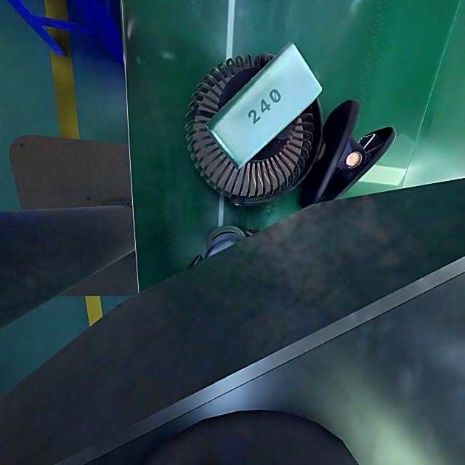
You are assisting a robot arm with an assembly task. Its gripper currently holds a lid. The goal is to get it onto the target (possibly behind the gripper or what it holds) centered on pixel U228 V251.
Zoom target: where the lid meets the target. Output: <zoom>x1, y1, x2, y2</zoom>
<zoom>180, 200, 280, 300</zoom>
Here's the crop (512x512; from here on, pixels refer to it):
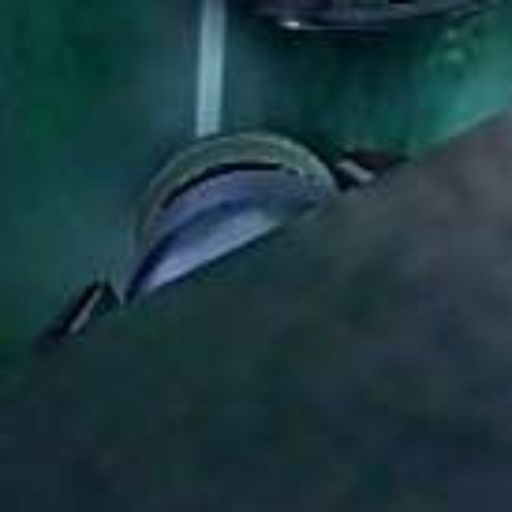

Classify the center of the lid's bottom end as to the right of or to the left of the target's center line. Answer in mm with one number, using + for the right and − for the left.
+0.6

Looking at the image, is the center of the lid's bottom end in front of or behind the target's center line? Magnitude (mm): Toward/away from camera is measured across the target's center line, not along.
1.3 mm behind

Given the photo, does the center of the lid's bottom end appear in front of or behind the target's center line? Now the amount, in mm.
1.3 mm behind
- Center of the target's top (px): (249, 263)
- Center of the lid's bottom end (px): (258, 293)
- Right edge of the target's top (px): (358, 240)
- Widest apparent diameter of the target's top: 223 px
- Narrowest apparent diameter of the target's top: 207 px
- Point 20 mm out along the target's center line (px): (255, 292)
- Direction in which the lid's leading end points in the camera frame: [-0.13, -0.26, 0.96]
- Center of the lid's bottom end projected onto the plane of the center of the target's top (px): (252, 267)
